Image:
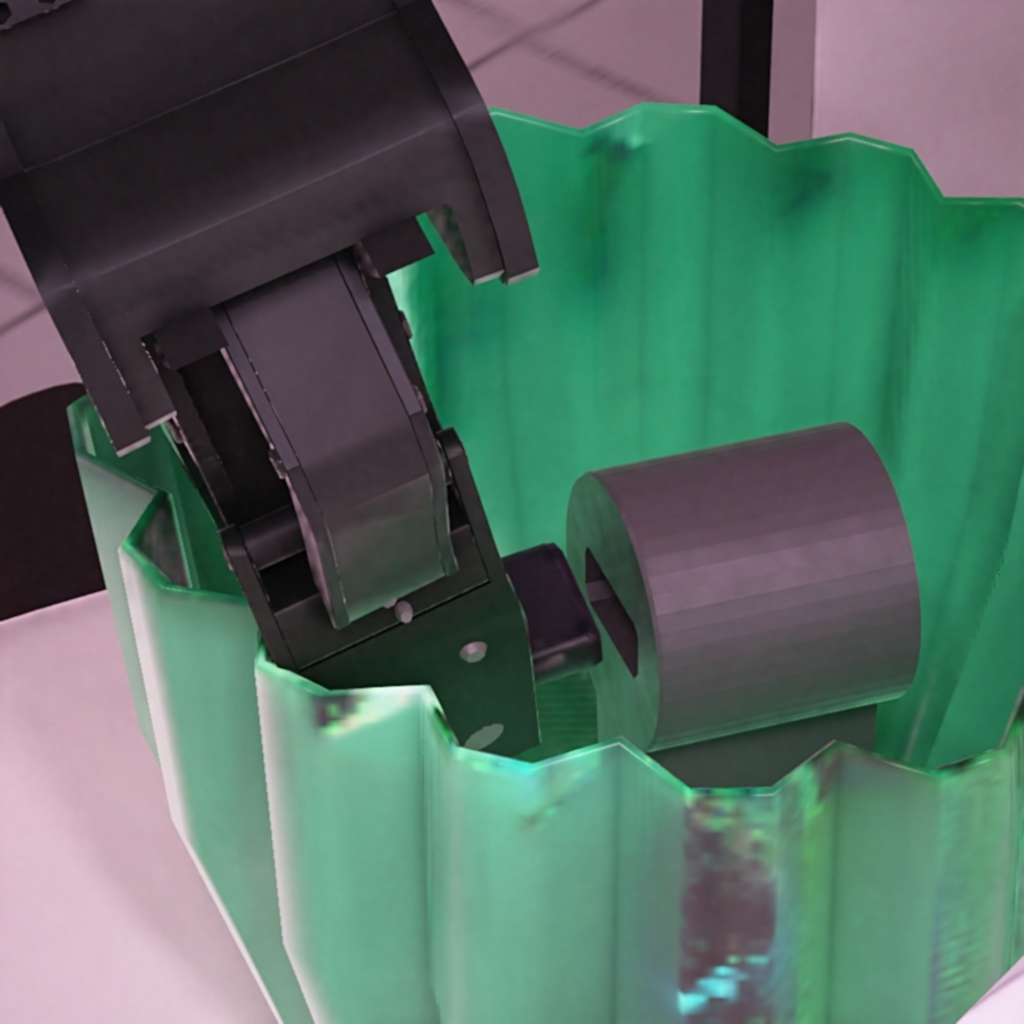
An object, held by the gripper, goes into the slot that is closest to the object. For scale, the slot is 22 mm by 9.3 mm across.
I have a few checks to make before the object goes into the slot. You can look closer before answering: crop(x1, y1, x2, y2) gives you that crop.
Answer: crop(460, 440, 790, 770)
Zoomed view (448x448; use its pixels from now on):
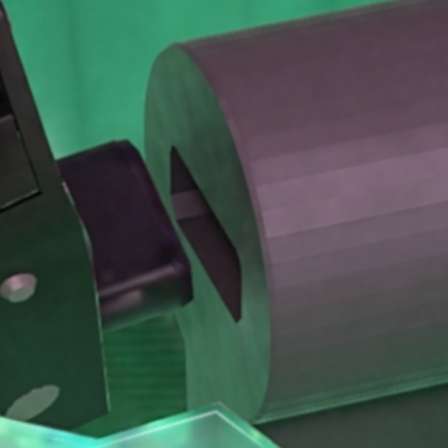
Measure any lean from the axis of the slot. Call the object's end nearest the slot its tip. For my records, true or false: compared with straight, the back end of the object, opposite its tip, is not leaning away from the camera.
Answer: False
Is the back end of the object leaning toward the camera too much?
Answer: No
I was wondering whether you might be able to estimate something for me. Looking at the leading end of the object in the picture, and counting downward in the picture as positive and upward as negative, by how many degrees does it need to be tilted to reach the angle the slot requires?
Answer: +6°
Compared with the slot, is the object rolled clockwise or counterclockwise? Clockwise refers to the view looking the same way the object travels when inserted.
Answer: Clockwise
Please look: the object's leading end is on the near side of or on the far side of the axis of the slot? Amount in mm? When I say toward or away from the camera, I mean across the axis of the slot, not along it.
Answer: Far side, 3.8 mm
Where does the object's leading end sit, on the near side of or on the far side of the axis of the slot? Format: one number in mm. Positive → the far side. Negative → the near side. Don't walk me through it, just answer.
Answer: 3.8
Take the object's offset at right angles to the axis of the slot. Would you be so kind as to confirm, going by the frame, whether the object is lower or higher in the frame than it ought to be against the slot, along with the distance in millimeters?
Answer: Higher, 2.5 mm
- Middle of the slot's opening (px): (205, 234)
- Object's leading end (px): (167, 217)
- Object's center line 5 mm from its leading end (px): (121, 233)
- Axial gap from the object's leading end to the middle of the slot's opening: 2.5 mm
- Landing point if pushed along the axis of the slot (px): (190, 213)
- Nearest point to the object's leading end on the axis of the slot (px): (182, 239)
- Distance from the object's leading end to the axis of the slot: 4.5 mm
